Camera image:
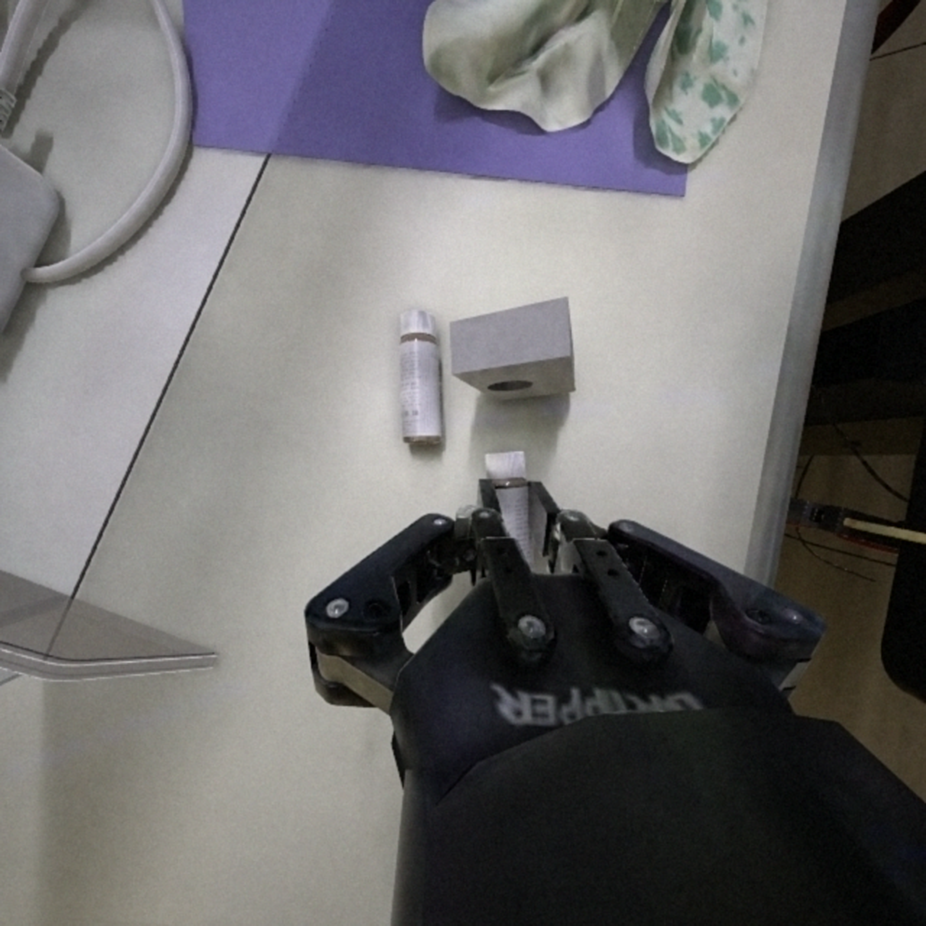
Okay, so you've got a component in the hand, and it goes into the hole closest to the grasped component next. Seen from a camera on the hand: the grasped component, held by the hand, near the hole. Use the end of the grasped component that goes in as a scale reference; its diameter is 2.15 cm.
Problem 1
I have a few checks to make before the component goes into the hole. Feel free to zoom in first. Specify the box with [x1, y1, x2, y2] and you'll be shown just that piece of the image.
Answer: [390, 320, 630, 560]
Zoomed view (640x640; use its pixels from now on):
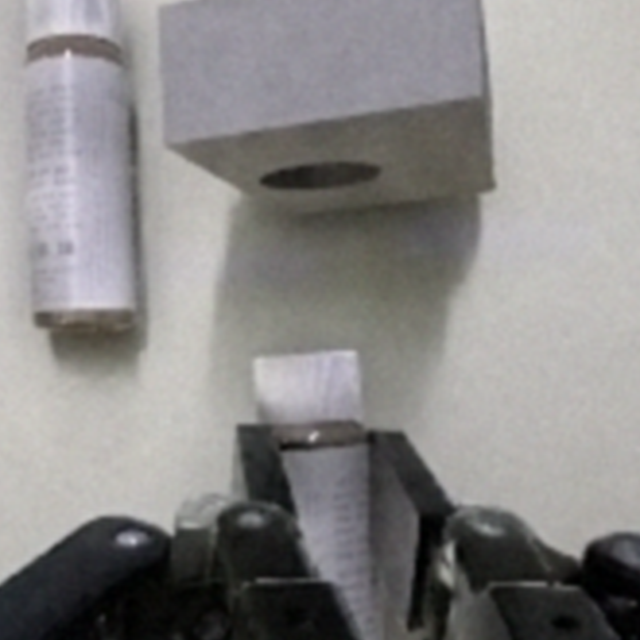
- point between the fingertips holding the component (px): (315, 473)
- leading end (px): (304, 355)
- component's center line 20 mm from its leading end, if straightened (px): (309, 451)
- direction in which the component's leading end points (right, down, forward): [-0.07, -1.00, 0.01]
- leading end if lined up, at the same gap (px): (328, 353)
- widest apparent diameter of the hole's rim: 124 px
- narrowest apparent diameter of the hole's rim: 26 px
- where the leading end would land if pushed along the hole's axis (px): (296, 186)
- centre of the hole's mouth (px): (320, 177)
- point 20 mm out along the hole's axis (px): (325, 279)

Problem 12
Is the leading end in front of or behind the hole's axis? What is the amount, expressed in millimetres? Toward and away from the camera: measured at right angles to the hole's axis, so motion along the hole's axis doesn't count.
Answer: Can't tell exactly from this view: somewhere between 3.0 mm behind and 18.0 mm behind. I'd look again from closer, or from another side.

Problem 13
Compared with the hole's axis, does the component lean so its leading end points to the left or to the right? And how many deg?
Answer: 1 deg left

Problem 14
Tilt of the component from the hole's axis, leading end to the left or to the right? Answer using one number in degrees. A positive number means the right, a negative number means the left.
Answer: -1
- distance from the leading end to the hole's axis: 8.4 mm
